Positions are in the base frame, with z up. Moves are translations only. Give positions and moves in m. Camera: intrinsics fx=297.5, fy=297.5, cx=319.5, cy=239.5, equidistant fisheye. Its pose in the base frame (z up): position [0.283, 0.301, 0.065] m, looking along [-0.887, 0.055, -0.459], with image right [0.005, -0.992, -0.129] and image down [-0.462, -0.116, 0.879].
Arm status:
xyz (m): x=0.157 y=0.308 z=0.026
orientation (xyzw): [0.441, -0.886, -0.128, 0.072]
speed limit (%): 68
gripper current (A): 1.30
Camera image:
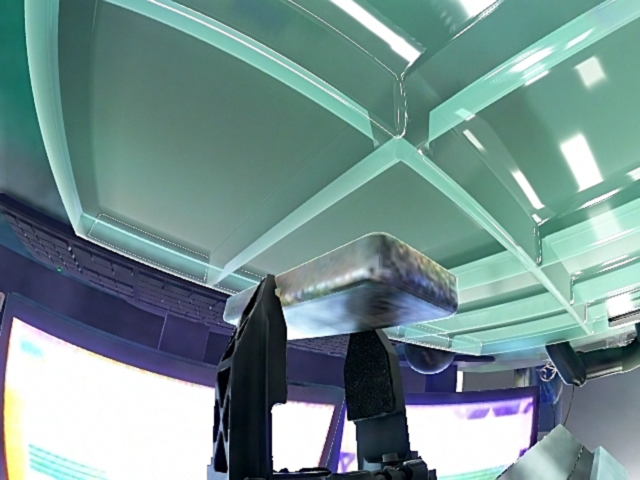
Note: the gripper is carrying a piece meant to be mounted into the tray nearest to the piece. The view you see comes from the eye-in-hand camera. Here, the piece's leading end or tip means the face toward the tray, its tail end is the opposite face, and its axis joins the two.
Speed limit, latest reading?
68%
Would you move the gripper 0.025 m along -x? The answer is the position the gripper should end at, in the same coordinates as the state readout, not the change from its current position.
x=0.132 y=0.308 z=0.026
